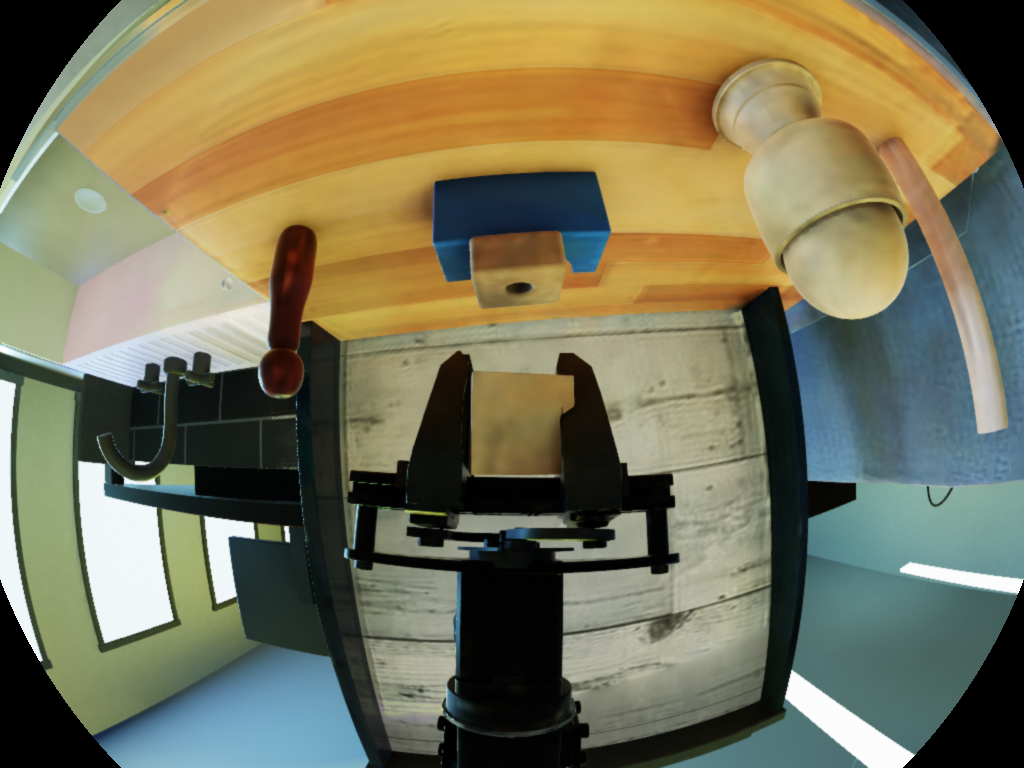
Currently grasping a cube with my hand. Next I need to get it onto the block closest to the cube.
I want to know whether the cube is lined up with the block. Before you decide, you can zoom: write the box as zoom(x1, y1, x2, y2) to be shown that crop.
zoom(340, 230, 690, 580)
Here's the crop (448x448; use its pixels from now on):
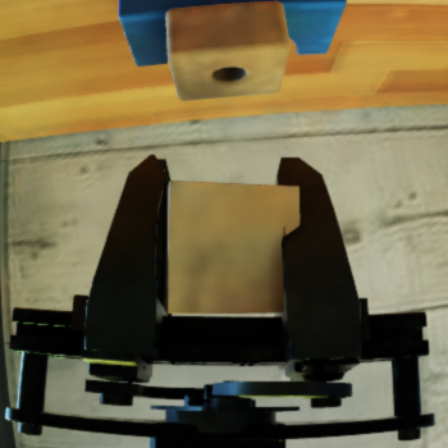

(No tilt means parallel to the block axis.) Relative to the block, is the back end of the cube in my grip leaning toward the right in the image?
No

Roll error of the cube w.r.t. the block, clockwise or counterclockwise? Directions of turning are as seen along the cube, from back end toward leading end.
clockwise

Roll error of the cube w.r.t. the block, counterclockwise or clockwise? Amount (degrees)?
clockwise, 11°

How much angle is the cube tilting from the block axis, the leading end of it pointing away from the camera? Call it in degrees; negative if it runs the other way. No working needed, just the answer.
-2

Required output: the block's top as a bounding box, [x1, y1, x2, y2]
[166, 46, 292, 103]

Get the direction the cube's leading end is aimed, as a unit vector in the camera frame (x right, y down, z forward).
[0.01, -0.99, 0.17]

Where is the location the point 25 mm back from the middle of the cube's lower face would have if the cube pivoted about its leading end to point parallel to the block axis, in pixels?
(233,294)

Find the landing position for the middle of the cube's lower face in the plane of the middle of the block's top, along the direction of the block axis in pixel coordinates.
(214,81)

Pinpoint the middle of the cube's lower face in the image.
(224,194)

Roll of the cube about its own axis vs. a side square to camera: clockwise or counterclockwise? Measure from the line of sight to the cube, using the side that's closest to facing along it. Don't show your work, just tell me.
clockwise

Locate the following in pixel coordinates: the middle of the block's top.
(229,77)

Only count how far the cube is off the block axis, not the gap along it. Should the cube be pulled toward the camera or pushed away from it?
pulled

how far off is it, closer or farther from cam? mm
farther, 1.6 mm

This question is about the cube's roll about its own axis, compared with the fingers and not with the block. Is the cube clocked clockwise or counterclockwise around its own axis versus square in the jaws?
clockwise

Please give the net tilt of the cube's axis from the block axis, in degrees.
6°
